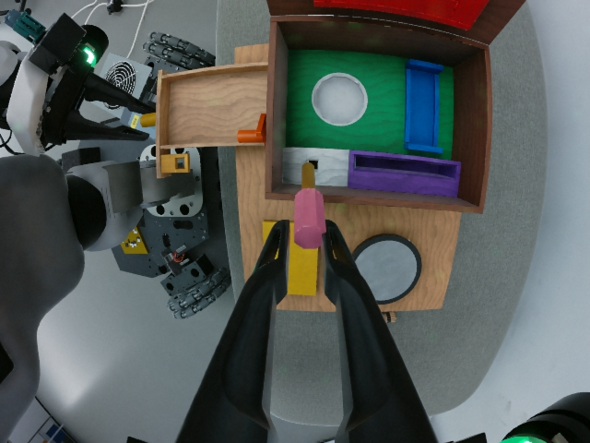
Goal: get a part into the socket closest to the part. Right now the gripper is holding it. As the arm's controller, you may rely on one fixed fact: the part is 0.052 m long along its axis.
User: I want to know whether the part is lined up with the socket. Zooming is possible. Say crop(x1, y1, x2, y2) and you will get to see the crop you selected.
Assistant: crop(240, 120, 340, 220)
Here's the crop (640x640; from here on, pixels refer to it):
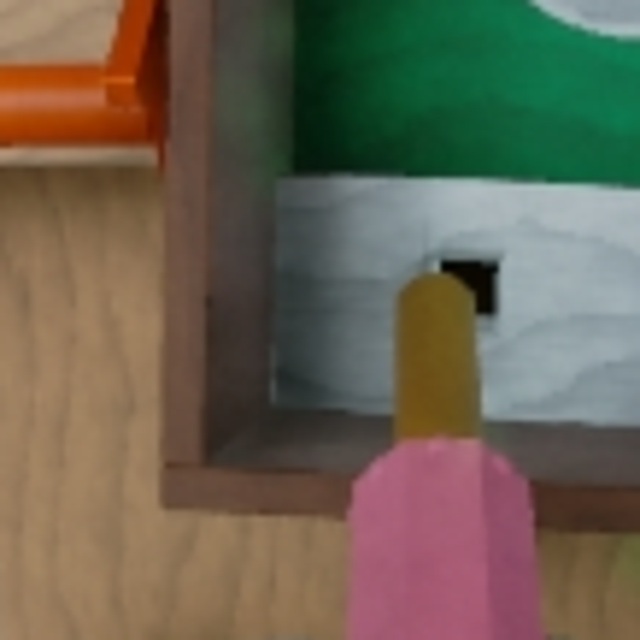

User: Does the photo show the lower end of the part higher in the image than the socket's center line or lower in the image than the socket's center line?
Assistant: higher

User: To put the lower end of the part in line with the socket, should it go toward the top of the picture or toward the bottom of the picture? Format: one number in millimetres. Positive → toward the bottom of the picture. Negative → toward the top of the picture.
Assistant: 3.1

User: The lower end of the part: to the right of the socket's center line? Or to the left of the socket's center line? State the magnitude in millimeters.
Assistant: left, 0.5 mm

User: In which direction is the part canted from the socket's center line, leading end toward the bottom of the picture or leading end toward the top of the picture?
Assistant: up

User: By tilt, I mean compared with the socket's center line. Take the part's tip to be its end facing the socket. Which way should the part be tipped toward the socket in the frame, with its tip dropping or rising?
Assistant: dropping

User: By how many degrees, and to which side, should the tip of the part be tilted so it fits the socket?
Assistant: 4° to the right

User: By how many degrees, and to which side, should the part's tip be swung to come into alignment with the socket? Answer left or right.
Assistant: 4 degrees, right

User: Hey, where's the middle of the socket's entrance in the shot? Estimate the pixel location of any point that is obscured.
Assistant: [463, 294]

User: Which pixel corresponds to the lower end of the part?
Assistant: [434, 290]

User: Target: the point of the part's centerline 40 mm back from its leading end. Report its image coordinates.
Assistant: [443, 616]

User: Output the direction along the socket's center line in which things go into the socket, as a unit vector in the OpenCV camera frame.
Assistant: [0.11, -0.27, 0.96]

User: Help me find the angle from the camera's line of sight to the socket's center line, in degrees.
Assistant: 4 degrees

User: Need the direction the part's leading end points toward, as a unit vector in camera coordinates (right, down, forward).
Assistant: [0.03, -0.65, 0.76]

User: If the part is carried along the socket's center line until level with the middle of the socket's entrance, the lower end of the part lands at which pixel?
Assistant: [459, 264]
